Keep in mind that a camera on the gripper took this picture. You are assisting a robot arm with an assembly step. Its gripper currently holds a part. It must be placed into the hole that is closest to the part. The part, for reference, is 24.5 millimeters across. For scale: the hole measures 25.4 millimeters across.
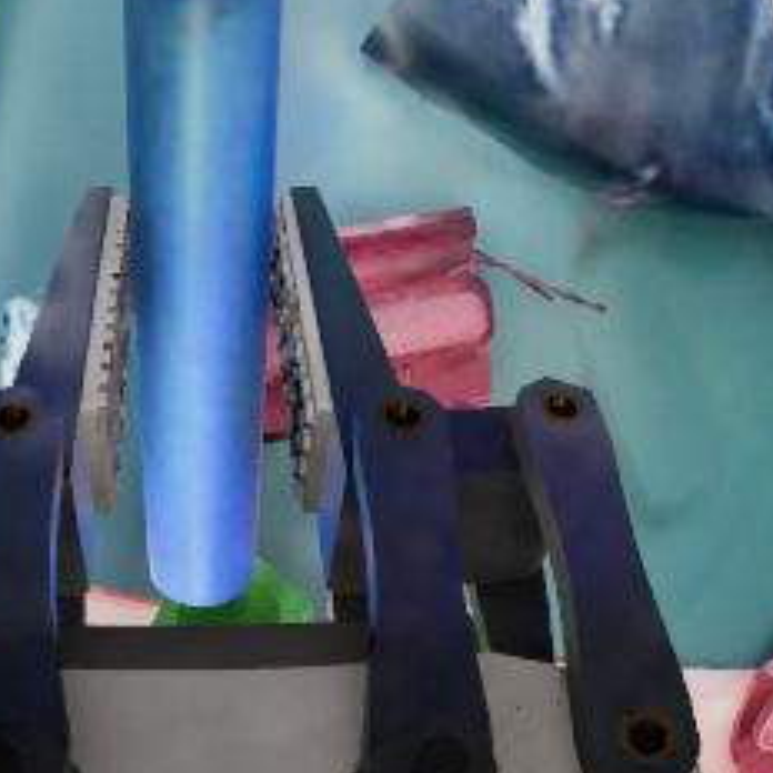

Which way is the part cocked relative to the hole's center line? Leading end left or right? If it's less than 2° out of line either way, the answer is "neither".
Left
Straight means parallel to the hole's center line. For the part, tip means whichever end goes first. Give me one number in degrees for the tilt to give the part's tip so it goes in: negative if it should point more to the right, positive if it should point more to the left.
-9°
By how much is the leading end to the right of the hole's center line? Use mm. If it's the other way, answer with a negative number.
-3.1
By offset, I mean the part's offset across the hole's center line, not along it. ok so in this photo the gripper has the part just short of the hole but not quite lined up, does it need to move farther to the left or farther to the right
farther to the right
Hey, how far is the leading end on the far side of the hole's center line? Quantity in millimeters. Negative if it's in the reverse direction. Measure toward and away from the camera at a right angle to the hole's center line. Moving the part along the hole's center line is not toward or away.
+6.5
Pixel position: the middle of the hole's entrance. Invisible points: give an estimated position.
(228, 617)
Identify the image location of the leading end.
(202, 570)
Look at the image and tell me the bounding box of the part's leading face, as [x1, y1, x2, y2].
[151, 533, 253, 610]
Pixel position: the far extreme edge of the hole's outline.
(217, 578)
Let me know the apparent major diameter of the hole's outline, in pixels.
107
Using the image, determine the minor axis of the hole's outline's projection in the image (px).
82
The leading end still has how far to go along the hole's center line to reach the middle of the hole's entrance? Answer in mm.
11.9 mm
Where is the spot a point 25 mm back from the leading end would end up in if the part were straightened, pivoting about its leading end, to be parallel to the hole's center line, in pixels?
(182, 499)
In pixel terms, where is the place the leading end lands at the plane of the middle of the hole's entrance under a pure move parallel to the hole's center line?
(210, 600)
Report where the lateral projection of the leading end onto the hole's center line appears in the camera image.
(220, 587)
